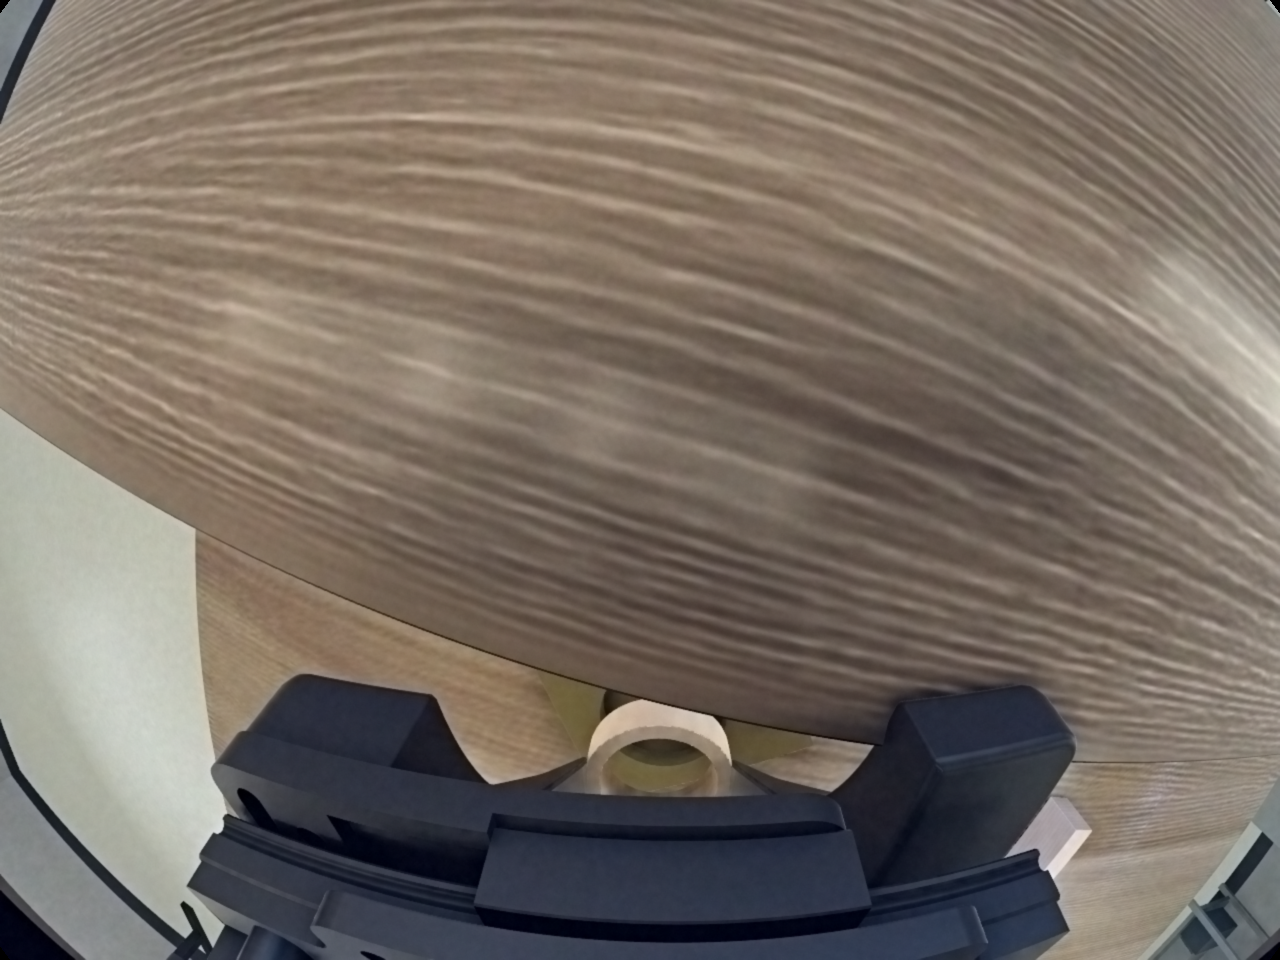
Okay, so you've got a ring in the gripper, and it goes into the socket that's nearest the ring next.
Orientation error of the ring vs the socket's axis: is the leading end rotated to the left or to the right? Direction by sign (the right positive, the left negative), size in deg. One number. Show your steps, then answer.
Leading end at x=659, y=753
10 mm back along its center line: x=658, y=773
If it were straight, that would be at x=656, y=773
The difference has a component of 2.0 px to the right
At about 3.5 px/mm, that's 2.0 / 3.5 = 0.6 mm
Its tail end leans asin(0.6 / 10) = 3° that way, so its leading end points to the left
Final answer: -3

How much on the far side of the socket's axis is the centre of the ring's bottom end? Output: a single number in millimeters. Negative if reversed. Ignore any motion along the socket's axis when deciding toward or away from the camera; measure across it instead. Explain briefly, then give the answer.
Leading end at x=659, y=753, socket at x=662, y=718
Gap along the axis ≈ 34.8 mm
Pushed straight in, it lands at x=665, y=695
Its miss has a component of 22.4 px nearer to the camera
Scale that way ≈ 2.27 px/mm
Offset = 22.4 / 2.27 = 9.9 mm
Final answer: -9.9
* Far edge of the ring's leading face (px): x=653, y=802
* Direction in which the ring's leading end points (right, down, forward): [0.04, -0.15, 0.99]
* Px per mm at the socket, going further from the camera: 2.2
